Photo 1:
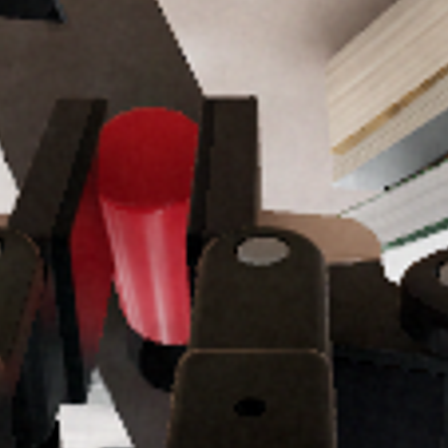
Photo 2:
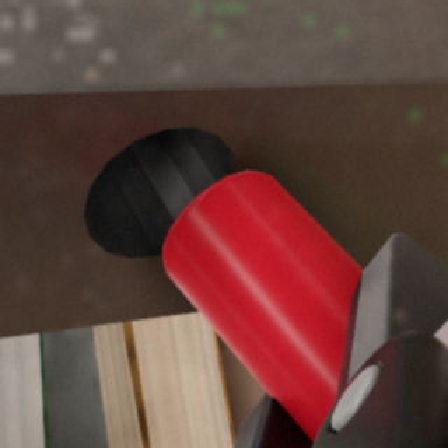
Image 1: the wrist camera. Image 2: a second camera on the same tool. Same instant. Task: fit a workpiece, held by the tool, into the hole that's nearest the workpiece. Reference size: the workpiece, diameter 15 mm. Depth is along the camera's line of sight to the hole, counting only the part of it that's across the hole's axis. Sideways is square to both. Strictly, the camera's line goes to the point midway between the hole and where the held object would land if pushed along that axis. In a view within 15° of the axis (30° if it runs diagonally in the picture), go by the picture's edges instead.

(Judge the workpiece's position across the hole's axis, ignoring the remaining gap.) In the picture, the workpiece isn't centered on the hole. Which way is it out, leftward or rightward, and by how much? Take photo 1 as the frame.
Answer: Leftward, 1.3 mm
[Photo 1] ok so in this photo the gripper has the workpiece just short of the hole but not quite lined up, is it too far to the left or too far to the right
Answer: too far to the left
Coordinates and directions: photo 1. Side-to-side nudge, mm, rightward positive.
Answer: 1.3 mm
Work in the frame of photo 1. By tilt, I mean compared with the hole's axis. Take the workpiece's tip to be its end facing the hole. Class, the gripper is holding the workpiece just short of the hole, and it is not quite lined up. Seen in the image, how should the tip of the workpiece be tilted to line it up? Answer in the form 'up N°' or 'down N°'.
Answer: up 16°
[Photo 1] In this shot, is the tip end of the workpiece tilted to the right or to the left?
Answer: It's tilted to the right.
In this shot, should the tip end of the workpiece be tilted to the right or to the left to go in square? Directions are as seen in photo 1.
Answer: It should be tilted to the left.
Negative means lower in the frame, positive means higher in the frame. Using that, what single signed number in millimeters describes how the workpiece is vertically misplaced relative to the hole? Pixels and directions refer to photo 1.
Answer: +4.8 mm
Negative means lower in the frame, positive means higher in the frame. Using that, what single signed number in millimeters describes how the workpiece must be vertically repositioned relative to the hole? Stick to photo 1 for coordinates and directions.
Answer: -4.8 mm
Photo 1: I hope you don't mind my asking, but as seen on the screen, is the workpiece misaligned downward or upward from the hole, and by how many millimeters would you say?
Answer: Upward, 4.8 mm
